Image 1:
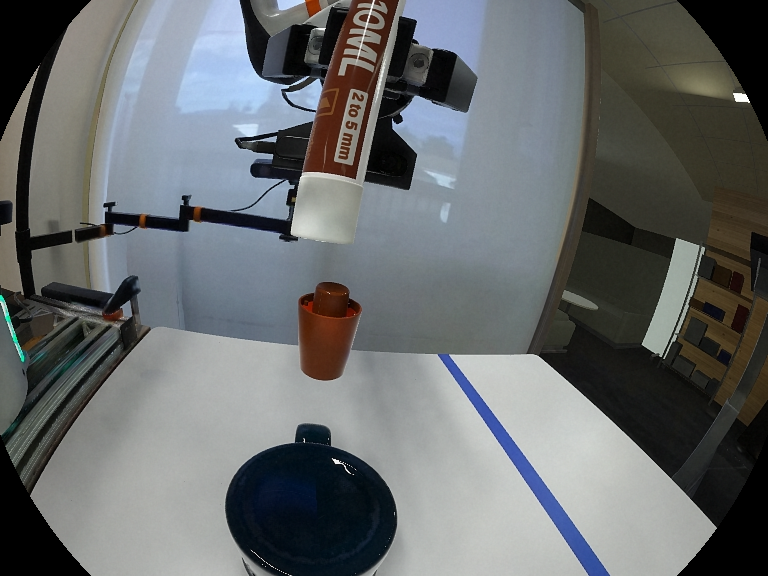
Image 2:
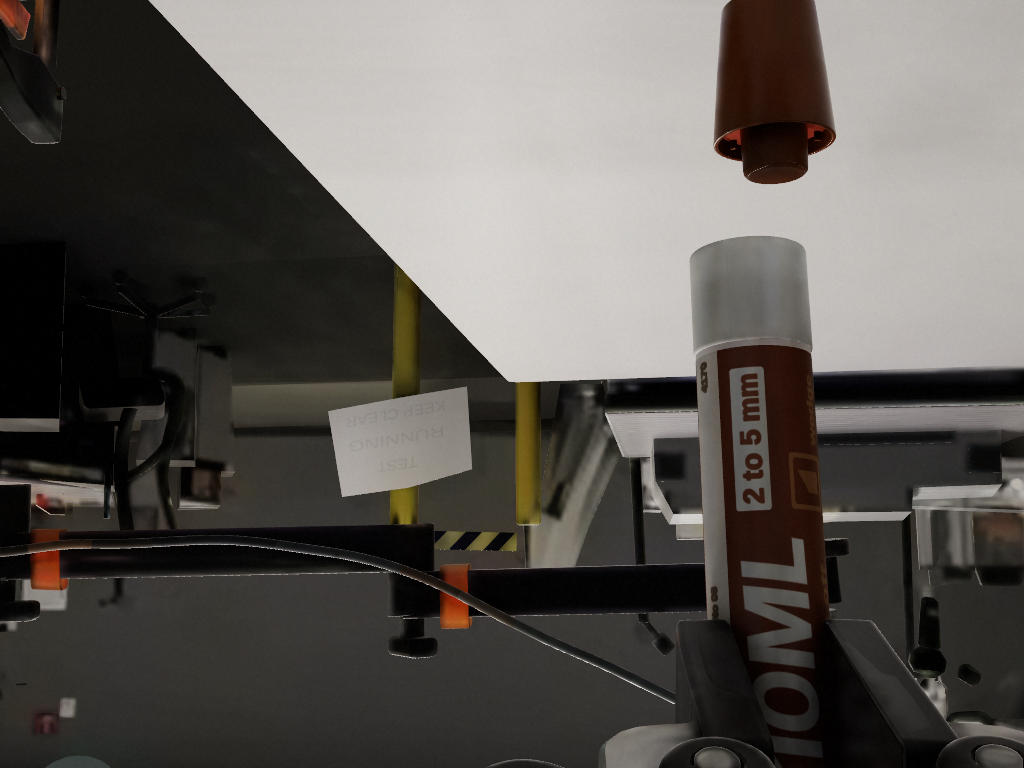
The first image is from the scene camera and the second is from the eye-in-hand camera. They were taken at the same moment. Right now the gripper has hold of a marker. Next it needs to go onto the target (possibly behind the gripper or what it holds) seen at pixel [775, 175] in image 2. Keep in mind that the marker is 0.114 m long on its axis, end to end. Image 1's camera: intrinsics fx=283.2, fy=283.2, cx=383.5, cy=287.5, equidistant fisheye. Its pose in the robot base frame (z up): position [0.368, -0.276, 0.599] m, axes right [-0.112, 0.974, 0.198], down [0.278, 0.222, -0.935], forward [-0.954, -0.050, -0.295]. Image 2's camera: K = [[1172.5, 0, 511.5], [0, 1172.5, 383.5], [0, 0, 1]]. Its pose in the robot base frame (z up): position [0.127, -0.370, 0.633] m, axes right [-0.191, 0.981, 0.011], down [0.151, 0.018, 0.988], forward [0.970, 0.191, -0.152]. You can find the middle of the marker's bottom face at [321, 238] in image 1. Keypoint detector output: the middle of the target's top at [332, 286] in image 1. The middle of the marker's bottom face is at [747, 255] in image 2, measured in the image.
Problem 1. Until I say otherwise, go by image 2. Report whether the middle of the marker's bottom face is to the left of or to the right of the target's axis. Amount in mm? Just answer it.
Left, 4.9 mm

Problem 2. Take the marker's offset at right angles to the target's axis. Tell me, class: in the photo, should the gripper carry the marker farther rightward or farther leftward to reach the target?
It should carry it farther rightward.

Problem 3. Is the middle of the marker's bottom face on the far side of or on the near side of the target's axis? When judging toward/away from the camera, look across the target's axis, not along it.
Near side

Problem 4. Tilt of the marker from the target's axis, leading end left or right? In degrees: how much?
Left, 1 degree

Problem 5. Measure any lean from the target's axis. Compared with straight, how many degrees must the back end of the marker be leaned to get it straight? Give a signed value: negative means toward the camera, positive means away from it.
+5°

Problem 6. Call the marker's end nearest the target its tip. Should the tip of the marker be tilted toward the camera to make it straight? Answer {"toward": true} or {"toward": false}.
{"toward": true}
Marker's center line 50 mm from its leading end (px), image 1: [356, 75]
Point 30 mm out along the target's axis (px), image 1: [351, 181]
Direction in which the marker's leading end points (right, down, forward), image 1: [-0.18, 0.96, 0.21]
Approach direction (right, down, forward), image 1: [-0.20, 0.93, 0.30]
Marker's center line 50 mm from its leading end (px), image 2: [765, 580]
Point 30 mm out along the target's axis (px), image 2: [784, 363]
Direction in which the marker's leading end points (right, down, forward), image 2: [-0.01, -0.97, 0.24]
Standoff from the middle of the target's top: 13.1 mm
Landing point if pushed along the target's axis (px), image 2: [743, 174]
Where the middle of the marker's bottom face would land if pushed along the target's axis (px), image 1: [315, 283]

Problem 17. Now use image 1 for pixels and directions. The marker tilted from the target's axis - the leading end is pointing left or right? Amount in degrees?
0 degrees

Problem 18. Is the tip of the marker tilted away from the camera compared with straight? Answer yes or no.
no
